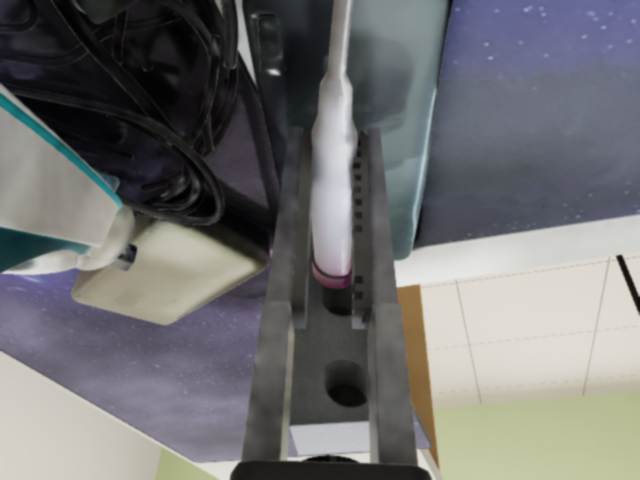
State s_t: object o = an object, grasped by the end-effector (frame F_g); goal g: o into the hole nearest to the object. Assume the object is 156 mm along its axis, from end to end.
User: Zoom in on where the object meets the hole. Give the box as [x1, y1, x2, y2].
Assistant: [220, 150, 440, 370]
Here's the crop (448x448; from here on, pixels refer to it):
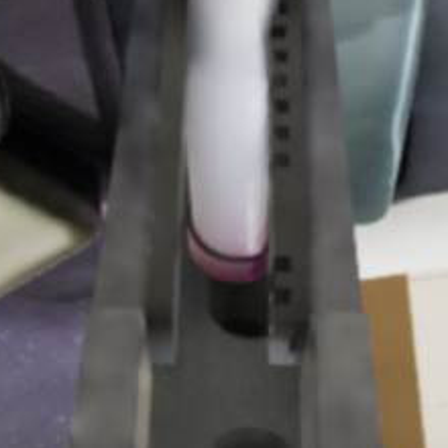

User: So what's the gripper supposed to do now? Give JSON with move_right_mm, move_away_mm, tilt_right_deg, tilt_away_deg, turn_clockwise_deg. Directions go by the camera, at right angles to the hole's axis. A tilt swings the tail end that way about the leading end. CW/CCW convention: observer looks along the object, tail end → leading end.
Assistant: {"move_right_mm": 2.2, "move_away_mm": -1.8, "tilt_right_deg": -4, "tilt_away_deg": -1, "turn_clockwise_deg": 0}
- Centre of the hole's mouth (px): [245, 298]
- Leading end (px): [229, 248]
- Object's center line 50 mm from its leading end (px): [237, 40]
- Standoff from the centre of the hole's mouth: 14.2 mm
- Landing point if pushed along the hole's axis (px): [232, 291]
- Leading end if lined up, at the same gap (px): [242, 255]
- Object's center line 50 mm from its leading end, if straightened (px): [214, 45]
